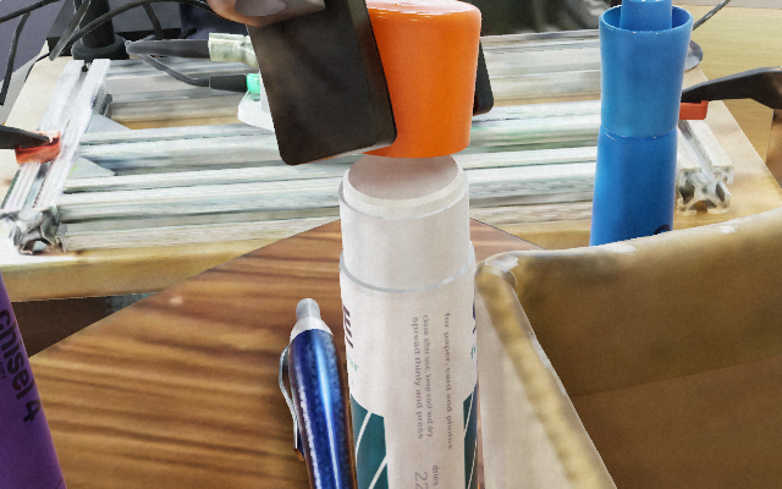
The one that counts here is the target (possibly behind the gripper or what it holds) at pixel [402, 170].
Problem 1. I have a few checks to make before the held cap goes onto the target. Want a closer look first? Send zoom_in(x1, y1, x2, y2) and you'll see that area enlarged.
zoom_in(280, 0, 570, 290)
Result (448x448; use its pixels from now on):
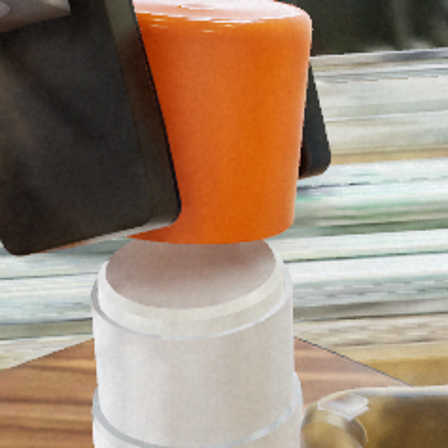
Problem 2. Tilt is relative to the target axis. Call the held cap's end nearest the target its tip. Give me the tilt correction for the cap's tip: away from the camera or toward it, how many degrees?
Away from the camera, 13°
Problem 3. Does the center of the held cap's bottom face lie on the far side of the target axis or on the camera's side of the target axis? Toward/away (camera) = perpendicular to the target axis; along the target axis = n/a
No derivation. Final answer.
far side
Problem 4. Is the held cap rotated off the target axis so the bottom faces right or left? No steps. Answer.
left
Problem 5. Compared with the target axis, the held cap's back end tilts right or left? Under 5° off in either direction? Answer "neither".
right
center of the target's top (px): [190, 263]
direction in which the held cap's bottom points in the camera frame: [-0.06, 0.94, 0.33]
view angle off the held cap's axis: 76°
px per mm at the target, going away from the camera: 3.9
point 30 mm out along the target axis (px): [176, 28]
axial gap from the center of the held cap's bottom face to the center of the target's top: 5 mm
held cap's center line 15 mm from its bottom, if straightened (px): [172, 100]
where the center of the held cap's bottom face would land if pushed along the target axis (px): [182, 253]
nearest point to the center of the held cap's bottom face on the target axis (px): [188, 224]
